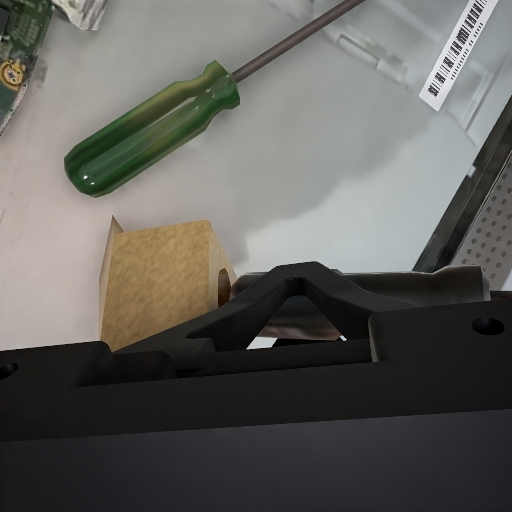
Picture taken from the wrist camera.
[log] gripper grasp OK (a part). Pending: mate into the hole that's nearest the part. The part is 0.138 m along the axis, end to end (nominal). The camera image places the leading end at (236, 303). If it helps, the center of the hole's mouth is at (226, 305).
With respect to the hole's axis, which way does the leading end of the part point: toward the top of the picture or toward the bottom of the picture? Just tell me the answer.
up

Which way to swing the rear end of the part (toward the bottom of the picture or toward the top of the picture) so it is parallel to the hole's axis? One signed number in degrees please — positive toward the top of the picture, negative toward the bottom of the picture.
6
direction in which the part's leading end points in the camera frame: [-0.94, 0.04, 0.34]
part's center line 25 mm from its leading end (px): (309, 303)
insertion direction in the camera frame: [-0.98, 0.14, 0.14]
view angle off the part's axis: 67°

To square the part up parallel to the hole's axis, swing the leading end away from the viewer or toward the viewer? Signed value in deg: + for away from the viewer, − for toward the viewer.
-11

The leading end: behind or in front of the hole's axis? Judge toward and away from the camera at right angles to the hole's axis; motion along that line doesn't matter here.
behind

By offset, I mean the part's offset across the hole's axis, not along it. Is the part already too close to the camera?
No
